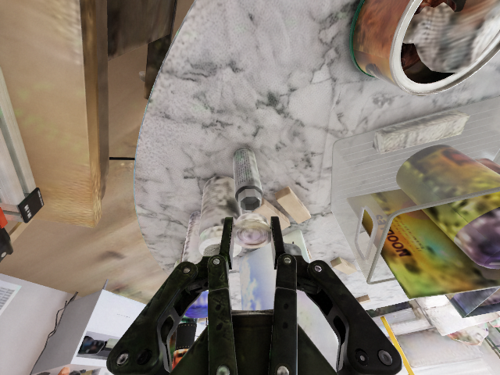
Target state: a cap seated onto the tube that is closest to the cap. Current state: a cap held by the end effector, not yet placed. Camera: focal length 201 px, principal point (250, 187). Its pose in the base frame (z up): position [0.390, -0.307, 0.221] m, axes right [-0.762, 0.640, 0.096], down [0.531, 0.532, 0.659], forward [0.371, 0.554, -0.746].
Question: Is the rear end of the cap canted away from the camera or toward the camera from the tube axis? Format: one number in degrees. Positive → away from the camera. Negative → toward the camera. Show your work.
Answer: If it were straight, the cap would be seen about 52° from end-on
It's seen about 48° from end-on
Its rear end leans 52 - 48 = 4° toward the camera, so its leading end points away from the camera
Answer: -4

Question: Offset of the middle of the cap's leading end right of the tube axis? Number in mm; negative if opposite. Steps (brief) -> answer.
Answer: Leading end at (252, 223), tube at (250, 203)
Gap along the axis ≈ 26.1 mm
Pushed straight on, it lands at (249, 202)
Its miss has a component of 0.5 px left
Scale that way ≈ 1.03 px/mm
Offset = 0.5 / 1.03 = 0.5 mm
Answer: -0.5

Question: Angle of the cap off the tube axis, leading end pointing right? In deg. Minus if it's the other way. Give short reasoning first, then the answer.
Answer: Leading end at (252, 223)
10 mm back along its center line: (252, 232)
If it were straight, that would be at (253, 233)
The difference has a component of 1.4 px left
At about 1.19 px/mm, that's 1.4 / 1.19 = 1.2 mm
Its rear end leans asin(1.2 / 10) = 7° that way, so its leading end points right
Answer: 7

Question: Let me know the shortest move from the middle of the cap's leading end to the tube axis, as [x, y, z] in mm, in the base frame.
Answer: [0.5, 1.6, 0.0]

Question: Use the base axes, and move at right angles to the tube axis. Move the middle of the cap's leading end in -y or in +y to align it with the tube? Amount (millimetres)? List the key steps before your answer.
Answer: Move right ≈ 0.5 mm, along [-0.82, 0.57, 0.00]
Move away from the camera ≈ 1.6 mm, along [0.57, 0.82, 0.00]
y: 0.5 × 0.57 + 1.6 × 0.82 = 1.6 mm
Answer: +y, 1.6 mm

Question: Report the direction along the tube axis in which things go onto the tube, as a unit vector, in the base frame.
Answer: [0.00, 0.00, -1.00]

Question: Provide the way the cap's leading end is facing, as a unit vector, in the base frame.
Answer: [-0.06, 0.13, -0.99]
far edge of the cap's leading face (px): (253, 234)
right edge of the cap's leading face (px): (268, 223)
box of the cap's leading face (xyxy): [236, 212, 268, 234]
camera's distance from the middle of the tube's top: 19.7 cm
